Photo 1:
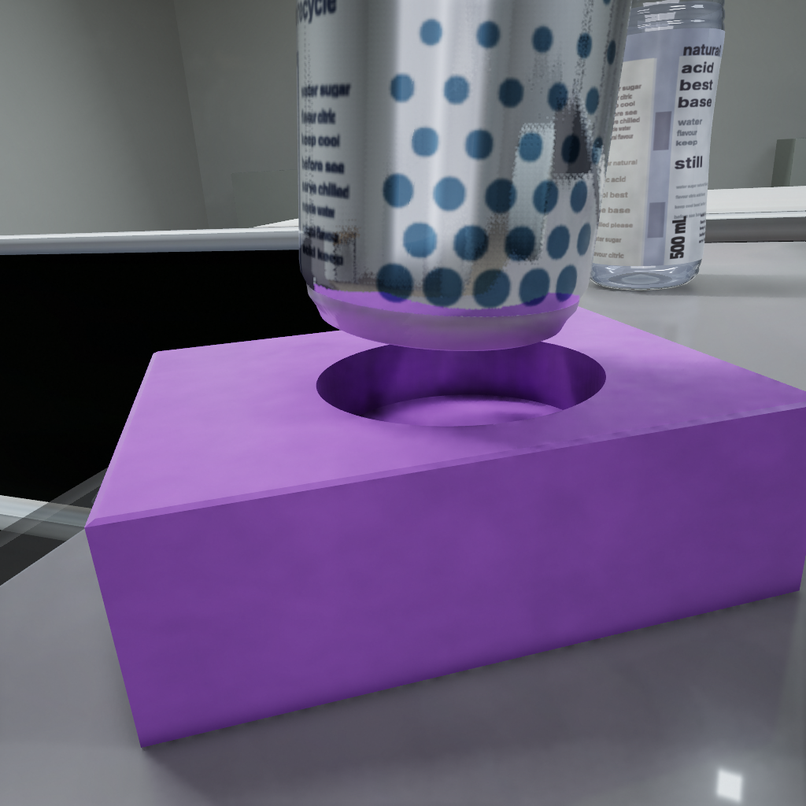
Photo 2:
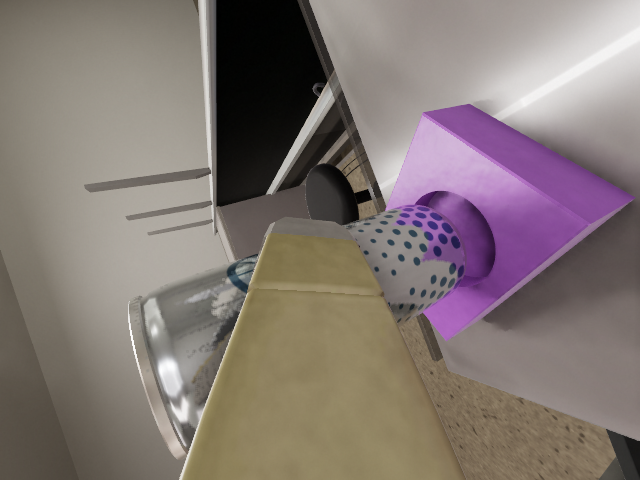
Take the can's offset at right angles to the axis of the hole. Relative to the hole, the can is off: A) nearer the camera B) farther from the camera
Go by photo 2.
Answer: B
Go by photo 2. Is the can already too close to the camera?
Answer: No
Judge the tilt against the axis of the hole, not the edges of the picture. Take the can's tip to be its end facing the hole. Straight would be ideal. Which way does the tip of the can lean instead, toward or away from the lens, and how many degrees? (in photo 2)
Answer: Away from the lens, 6°
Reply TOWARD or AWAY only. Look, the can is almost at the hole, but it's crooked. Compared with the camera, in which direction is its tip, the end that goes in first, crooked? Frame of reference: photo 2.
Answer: AWAY
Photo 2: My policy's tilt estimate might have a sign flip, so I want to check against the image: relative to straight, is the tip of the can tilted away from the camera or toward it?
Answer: The tip is tilted away from the camera.
